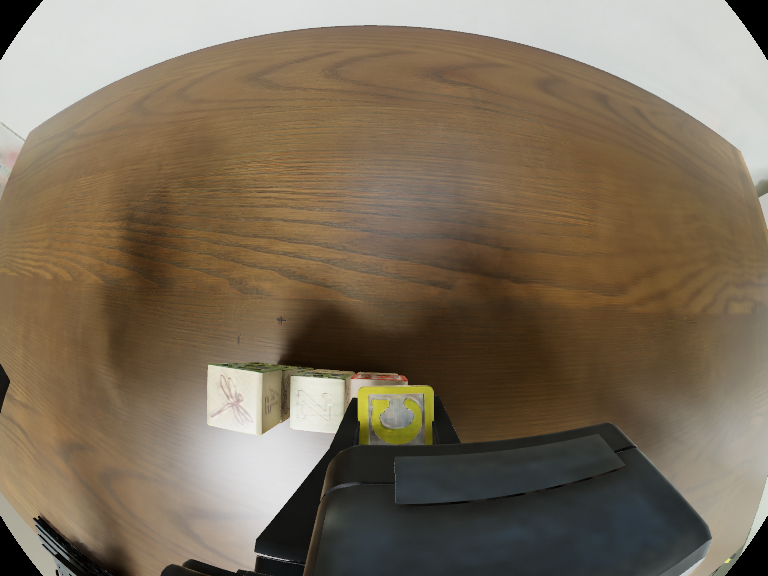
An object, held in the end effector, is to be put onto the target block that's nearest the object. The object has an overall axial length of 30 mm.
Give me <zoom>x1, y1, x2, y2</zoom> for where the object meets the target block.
<zoom>330, 320, 480, 470</zoom>
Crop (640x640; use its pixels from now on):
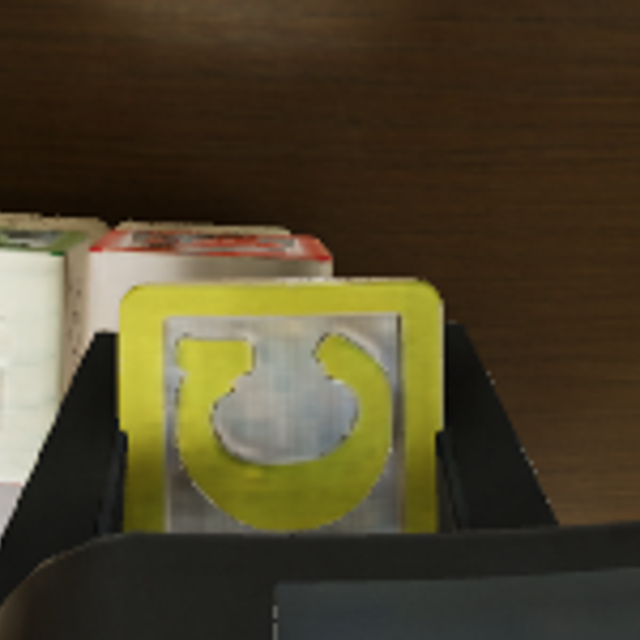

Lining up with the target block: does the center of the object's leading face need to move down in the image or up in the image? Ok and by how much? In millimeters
2.0 mm up

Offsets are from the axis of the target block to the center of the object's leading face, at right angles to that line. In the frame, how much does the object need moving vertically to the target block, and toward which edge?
2.0 mm, toward the top edge

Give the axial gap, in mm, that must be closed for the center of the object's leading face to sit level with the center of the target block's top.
Unclear when looking along the axis: about 7 to 24 mm. A look from the side would help.

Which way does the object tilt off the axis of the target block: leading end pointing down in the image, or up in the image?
Down

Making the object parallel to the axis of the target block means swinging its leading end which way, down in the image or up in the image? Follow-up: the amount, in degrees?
6° up
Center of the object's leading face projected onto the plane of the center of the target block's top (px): (268, 390)
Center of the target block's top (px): (205, 374)
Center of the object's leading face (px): (270, 408)
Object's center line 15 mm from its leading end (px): (276, 423)
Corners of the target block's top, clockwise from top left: (89, 246), (330, 256), (319, 496), (81, 486)
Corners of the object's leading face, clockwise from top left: (138, 279), (399, 276), (402, 529), (139, 534)

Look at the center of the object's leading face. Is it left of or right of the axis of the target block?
Right

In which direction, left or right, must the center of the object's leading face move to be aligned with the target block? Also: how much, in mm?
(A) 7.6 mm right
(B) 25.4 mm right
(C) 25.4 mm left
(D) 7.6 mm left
D
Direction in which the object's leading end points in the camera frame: [-0.01, 0.30, 0.95]

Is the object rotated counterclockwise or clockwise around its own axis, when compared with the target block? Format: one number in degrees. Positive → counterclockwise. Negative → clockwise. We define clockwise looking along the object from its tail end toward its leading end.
3
